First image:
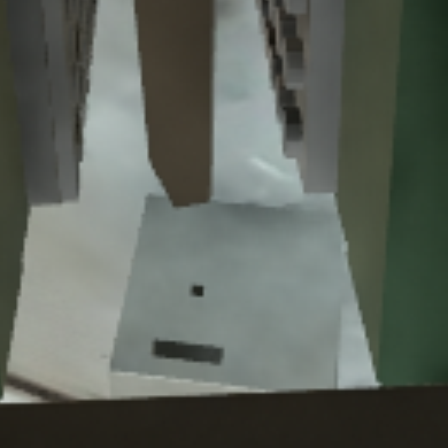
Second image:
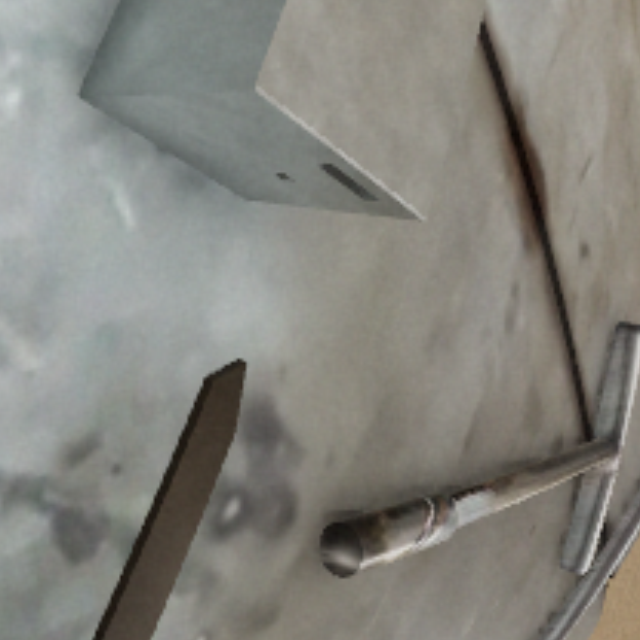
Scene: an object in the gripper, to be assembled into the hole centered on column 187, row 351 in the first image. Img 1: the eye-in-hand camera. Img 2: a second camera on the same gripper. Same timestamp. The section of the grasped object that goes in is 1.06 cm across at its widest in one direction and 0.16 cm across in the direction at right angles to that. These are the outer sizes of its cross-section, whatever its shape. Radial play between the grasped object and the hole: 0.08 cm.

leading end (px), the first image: (181, 206)
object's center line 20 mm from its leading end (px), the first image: (177, 121)
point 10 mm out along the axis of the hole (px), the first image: (185, 319)
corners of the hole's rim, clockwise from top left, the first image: (153, 338), (223, 347), (221, 364), (150, 356)
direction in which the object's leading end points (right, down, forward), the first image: [0.02, 0.78, 0.63]
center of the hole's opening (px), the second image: (348, 182)
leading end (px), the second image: (239, 358)
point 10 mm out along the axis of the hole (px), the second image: (325, 251)
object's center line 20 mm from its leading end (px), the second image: (187, 489)
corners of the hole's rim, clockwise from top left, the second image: (313, 162), (331, 163), (381, 201), (363, 199)
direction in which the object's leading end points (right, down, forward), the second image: [0.37, -0.91, 0.18]
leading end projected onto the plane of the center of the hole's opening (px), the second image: (303, 183)
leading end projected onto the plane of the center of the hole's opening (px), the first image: (185, 300)
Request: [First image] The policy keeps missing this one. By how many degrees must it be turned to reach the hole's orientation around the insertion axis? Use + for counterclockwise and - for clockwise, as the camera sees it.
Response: 10.8°
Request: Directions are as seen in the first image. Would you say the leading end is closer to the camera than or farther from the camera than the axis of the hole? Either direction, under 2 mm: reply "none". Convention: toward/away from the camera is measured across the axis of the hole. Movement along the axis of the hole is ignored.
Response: farther
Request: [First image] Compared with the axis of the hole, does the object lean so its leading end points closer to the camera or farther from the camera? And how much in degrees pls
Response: 1.0° closer
